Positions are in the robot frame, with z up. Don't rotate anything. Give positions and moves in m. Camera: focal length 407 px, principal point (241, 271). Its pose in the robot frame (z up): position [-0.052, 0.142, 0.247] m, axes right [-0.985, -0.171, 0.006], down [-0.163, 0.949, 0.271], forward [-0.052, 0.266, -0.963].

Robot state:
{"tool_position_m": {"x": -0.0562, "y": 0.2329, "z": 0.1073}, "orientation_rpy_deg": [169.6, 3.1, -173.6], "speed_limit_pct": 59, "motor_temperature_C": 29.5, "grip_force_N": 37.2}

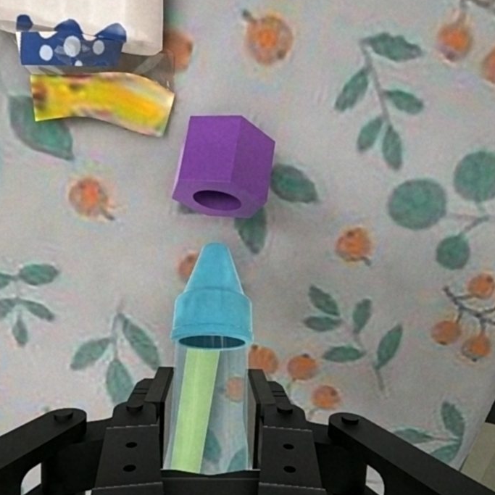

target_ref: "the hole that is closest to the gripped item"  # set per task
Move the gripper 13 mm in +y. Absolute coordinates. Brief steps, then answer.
Now at {"x": -0.0562, "y": 0.2329, "z": 0.1073}
Move by {"x": 0.0000, "y": 0.0130, "z": 0.0000}
x: -0.0562 + 0.0000 = -0.0562
y: 0.2329 + 0.0130 = 0.2459
z: 0.1073 + 0.0000 = 0.1073
Final answer: {"x": -0.0562, "y": 0.2459, "z": 0.1073}
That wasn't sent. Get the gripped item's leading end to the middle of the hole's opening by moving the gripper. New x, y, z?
{"x": -0.0534, "y": 0.2140, "z": 0.0970}
